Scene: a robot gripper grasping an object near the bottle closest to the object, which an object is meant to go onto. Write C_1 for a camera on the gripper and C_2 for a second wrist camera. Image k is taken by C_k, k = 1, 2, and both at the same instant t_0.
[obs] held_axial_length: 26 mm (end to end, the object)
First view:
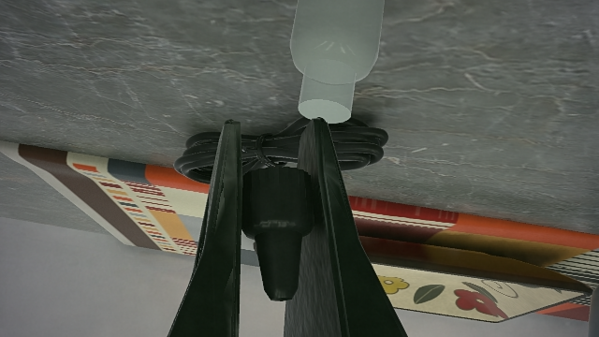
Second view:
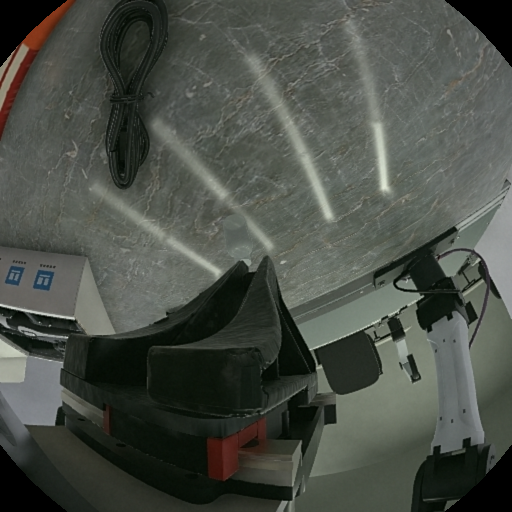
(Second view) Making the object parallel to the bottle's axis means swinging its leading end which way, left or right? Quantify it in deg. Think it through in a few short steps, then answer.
Leading end at [254, 276]
10 mm back along its center line: [255, 290]
If it were straight, that would be at [258, 289]
The difference has a component of 2.7 px left
At about 1.59 px/mm, that's 2.7 / 1.59 = 1.7 mm
Its tail end leans asin(1.7 / 10) = 10° that way, so its leading end points right
Answer: Left, 10 degrees
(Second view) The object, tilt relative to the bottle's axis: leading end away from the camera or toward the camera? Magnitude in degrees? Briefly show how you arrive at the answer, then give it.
If it were straight, the object would be seen about 60° from end-on
It's seen about 67° from end-on
Its tail end leans 67 - 60 = 7° away from the camera, so its leading end points toward the camera
Answer: Toward, 7 degrees
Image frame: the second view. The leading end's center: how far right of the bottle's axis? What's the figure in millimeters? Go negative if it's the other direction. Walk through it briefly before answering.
Leading end at [254, 276], bottle at [243, 263]
Gap along the axis ≈ 15.9 mm
Pushed straight on, it lands at [250, 256]
Its miss has a component of 8.3 px right
Scale that way ≈ 1.42 px/mm
Offset = 8.3 / 1.42 = 5.8 mm
Answer: 5.8
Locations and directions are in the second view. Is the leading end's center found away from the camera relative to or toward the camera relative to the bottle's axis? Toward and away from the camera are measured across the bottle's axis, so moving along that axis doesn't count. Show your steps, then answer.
The second view: leading end at [254, 276], bottle at [243, 263]
The first view: leading end at [275, 178], bottle at [324, 111]
Let g be the gap along the axis, d the offset away from the second view's camera, and s the offset to the right in the second view
s ≈ 5.8 mm
In the second view it looks 9.3 mm out along the axis: 0.83 g + 0.56 d - 0.01 s = 9.3
In the first view it looks 15.7 mm out along the axis: 0.9 g - 0.38 d - 0.2 s = 15.7
Solving: g = 15.9 mm, d = -6.8 mm
Answer: Toward
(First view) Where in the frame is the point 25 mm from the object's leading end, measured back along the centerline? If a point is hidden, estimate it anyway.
[281, 296]
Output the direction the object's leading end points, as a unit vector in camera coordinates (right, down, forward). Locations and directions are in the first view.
[-0.06, -0.93, 0.36]
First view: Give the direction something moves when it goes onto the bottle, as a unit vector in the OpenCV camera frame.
[0.15, -0.93, 0.33]
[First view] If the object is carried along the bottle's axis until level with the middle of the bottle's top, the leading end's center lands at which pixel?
[287, 112]
